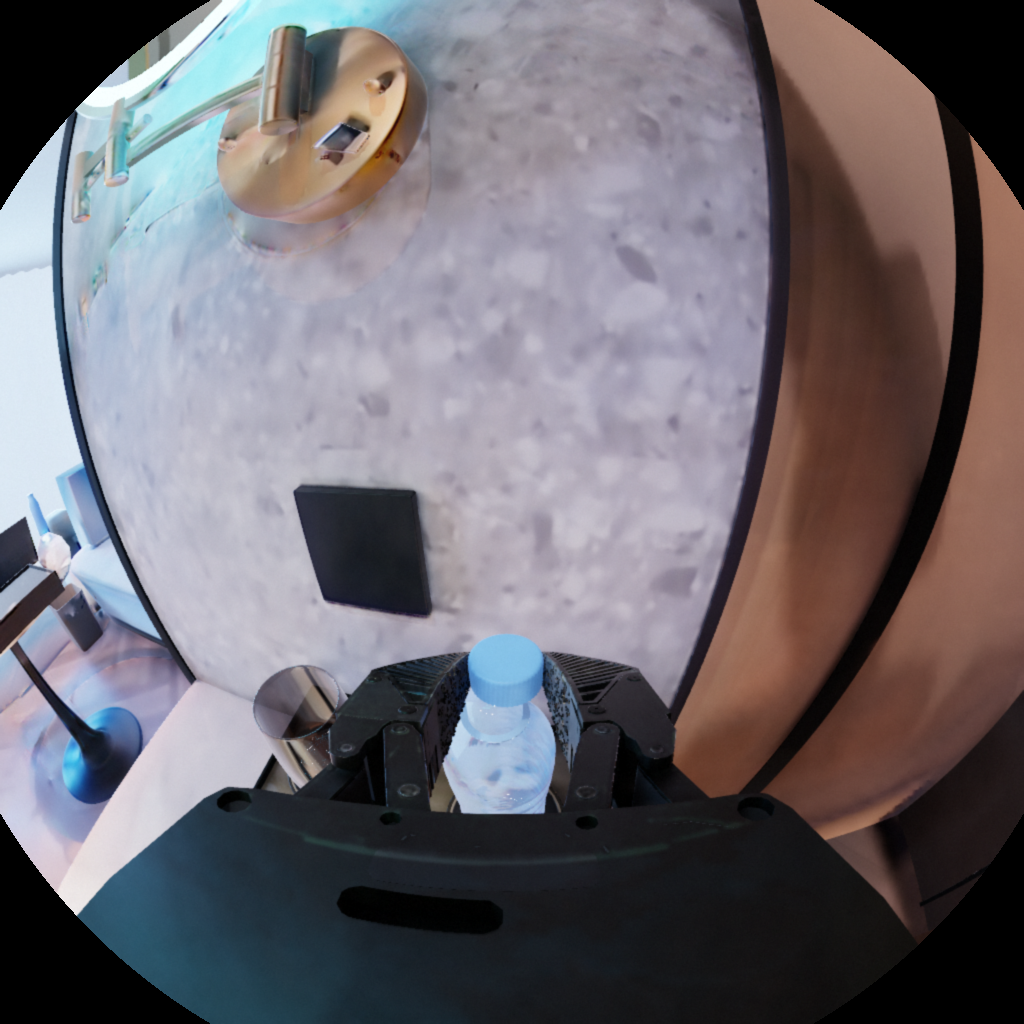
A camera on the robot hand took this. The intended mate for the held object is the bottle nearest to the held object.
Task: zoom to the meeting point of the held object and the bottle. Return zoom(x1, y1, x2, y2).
zoom(440, 600, 610, 770)
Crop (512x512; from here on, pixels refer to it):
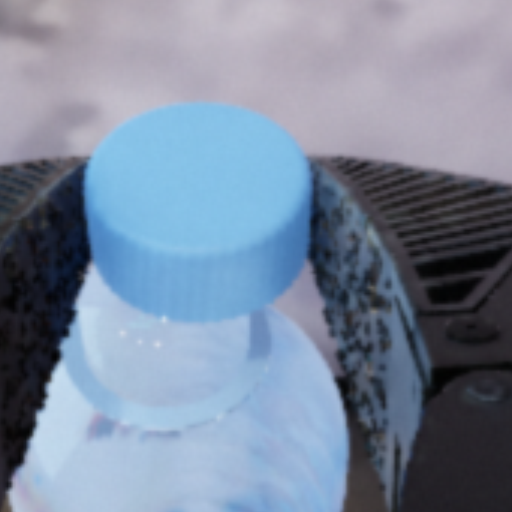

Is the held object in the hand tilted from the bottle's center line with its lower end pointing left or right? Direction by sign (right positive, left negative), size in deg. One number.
0

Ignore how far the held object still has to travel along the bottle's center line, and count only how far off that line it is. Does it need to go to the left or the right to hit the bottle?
left

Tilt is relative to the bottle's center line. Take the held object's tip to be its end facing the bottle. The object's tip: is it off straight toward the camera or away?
Toward, by 4°.

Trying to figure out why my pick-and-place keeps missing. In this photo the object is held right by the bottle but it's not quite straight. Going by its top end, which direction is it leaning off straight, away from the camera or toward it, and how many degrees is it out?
Away from the camera, 4°

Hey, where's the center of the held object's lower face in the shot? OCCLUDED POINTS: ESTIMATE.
[200, 240]

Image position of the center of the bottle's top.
[163, 301]

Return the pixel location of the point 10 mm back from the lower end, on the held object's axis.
[198, 191]

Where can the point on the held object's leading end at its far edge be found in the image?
[194, 167]

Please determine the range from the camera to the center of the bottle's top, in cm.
18.7 cm

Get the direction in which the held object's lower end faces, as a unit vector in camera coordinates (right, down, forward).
[0.02, 0.92, 0.40]

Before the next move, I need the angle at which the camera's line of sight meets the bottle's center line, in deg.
36°

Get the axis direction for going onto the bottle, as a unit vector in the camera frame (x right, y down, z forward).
[0.01, 0.89, 0.46]

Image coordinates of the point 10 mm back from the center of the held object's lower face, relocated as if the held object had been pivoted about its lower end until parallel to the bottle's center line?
[198, 194]

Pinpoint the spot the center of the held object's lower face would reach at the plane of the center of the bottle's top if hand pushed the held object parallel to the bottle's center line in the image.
[202, 300]
